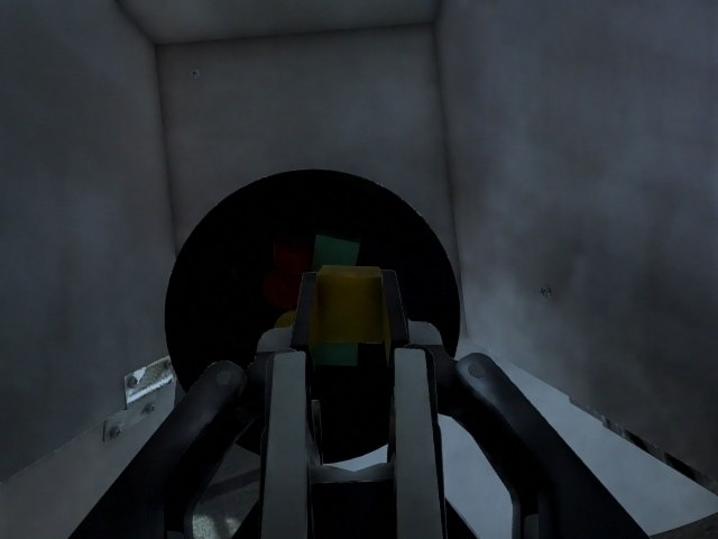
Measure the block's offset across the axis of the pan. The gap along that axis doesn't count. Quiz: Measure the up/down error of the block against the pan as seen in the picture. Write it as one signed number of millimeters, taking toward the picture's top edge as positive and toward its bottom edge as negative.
+14 mm
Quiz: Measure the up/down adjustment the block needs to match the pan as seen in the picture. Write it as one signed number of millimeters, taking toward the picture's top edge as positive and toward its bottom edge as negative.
-14 mm
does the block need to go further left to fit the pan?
yes
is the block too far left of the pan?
no
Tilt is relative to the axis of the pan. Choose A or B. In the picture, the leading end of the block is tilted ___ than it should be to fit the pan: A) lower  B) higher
B
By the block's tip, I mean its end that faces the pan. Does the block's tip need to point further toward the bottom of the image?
Yes
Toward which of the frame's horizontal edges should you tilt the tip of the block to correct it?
Toward the bottom edge
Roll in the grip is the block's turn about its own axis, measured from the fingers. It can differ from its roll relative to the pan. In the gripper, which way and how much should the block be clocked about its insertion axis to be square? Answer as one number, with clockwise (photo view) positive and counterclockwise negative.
-4°
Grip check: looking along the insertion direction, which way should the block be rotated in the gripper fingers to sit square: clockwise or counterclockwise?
Counterclockwise
